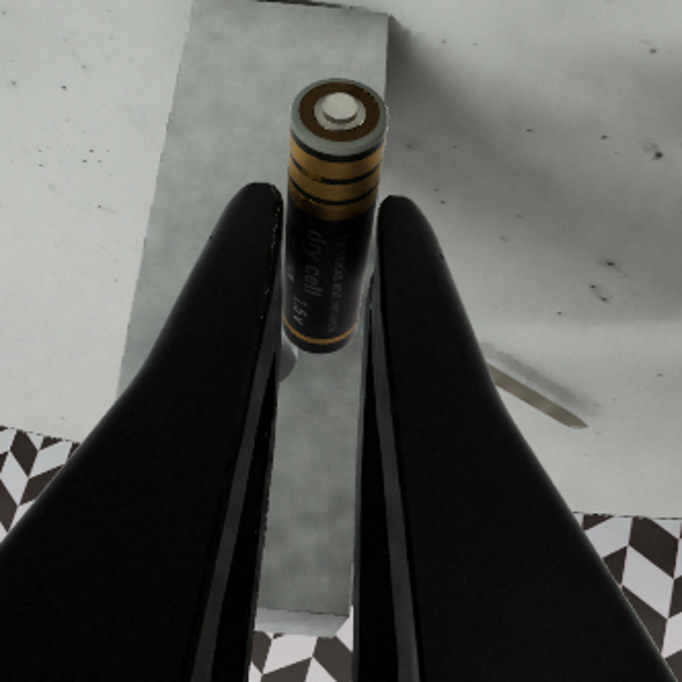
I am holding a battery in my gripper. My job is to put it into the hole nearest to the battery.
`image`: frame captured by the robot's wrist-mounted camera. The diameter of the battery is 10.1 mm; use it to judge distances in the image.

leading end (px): (319, 326)
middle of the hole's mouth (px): (257, 351)
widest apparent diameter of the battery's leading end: 75 px
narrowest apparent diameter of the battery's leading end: 63 px
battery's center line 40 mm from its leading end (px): (338, 127)
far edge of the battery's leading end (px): (320, 294)
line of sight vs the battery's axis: 31 deg
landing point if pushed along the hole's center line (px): (312, 372)
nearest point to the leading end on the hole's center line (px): (257, 302)
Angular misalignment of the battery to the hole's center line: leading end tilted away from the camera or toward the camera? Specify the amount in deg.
toward, 8 deg
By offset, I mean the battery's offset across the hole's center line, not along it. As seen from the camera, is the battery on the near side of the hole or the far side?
near
